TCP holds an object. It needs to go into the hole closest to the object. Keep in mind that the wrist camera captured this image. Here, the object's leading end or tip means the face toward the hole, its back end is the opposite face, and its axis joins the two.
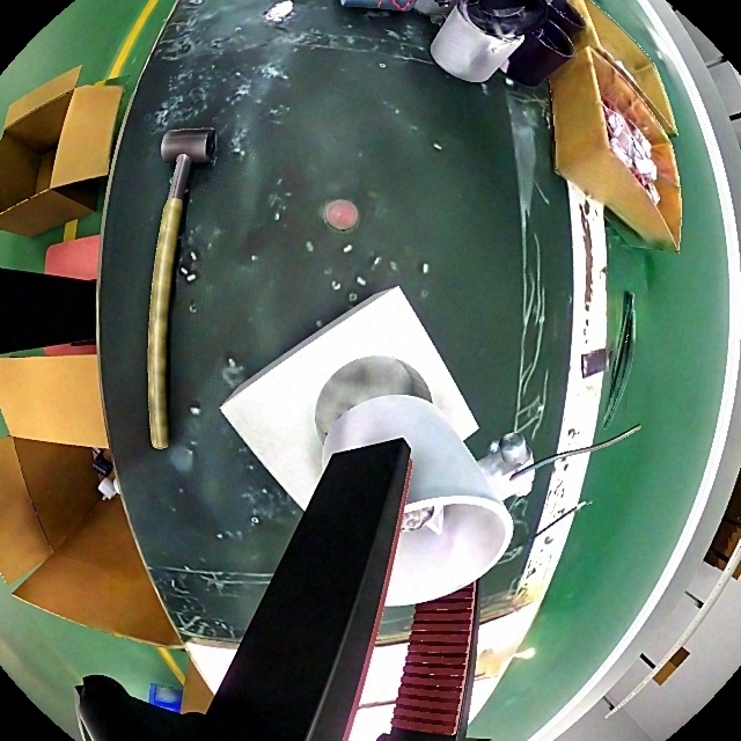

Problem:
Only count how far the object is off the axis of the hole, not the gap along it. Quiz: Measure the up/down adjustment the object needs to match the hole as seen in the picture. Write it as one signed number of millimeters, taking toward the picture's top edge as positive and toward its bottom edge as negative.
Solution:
+9.9 mm
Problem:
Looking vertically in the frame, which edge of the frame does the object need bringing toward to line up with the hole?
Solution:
The top edge
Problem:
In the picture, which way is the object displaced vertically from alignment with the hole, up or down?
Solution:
Down
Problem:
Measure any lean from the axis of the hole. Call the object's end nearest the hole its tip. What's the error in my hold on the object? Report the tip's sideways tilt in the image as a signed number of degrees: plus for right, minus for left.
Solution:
3.4°
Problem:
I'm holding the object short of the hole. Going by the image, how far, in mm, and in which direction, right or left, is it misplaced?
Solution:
0.9 mm, right
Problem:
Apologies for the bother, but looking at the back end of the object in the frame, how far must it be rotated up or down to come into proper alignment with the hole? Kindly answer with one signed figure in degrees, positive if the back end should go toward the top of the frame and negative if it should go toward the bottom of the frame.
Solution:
+14.4°
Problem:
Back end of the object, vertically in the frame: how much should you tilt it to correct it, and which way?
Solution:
14.4°, up
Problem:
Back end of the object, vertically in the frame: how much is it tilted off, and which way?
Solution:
14.4°, down
